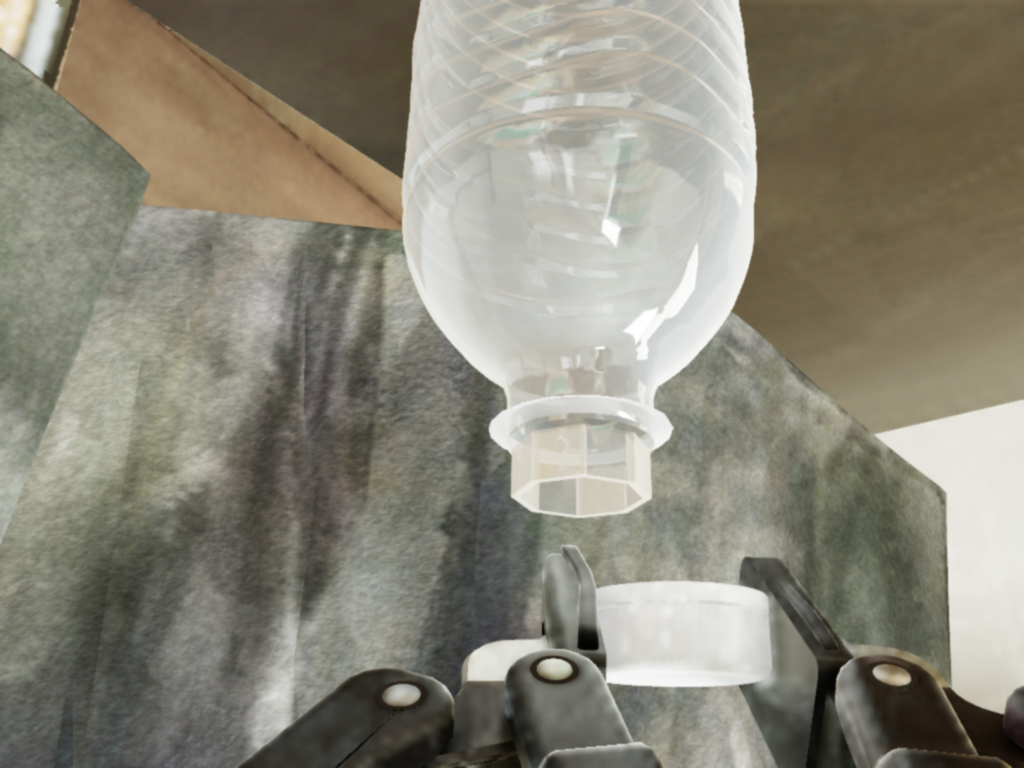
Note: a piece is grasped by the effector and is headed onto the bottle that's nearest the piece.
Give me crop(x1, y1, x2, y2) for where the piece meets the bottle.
crop(370, 248, 890, 768)
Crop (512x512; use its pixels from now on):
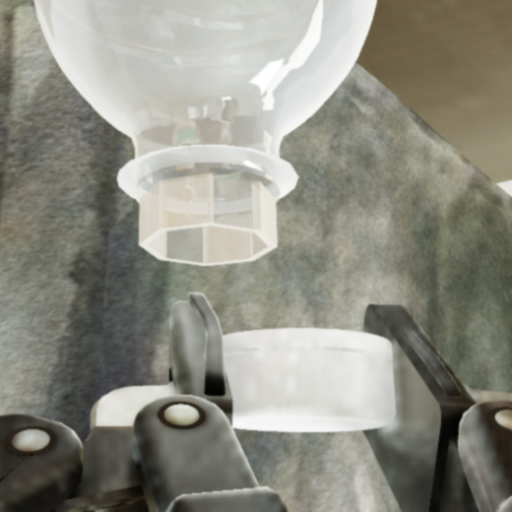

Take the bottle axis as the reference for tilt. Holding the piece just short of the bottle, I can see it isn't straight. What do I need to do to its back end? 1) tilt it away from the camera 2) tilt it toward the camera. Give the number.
2

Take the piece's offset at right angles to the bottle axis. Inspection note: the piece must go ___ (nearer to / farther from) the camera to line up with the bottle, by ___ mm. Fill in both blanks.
Farther from, 2.9 mm

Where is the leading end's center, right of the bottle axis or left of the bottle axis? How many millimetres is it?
14.1 mm right

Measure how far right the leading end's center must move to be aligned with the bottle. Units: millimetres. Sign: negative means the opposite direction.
-14.1

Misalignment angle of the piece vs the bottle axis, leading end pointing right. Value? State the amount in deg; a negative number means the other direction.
0
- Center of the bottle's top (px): (208, 246)
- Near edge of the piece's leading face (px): (301, 327)
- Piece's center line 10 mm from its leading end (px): (300, 409)
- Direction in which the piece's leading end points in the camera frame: [0.02, -0.93, 0.37]
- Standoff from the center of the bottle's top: 17.4 mm
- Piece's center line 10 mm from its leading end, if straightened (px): (301, 409)
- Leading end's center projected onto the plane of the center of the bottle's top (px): (293, 239)
